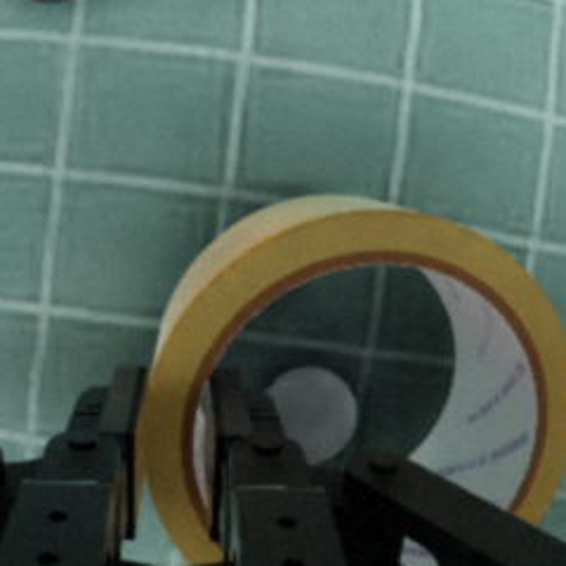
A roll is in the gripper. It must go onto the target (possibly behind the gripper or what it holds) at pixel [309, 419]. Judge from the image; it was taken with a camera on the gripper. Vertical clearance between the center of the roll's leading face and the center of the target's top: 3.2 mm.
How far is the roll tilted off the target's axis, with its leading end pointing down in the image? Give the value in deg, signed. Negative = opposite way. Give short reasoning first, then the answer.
Leading end at (328, 368)
50 mm back along its center line: (369, 436)
If it were straight, that would be at (375, 421)
The difference has a component of 14.8 px down in the image
At about 4.58 px/mm, that's 14.8 / 4.58 = 3.2 mm
Its rear end leans asin(3.2 / 50) = 4° that way, so its leading end points up in the image
Answer: -4
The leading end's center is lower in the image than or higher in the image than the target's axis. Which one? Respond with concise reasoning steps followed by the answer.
Leading end at (328, 368), target at (309, 419)
Gap along the axis ≈ 3.2 mm
Pushed straight on, it lands at (326, 366)
Its miss has a component of 53.1 px up in the image
Scale that way ≈ 3.46 px/mm
Offset = 53.1 / 3.46 = 15.3 mm
Answer: Higher
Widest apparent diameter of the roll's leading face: 338 px
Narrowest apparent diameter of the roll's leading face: 319 px
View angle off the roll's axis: 19°
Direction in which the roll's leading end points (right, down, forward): [0.03, -0.24, 0.97]
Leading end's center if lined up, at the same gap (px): (311, 422)
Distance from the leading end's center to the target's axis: 15.9 mm
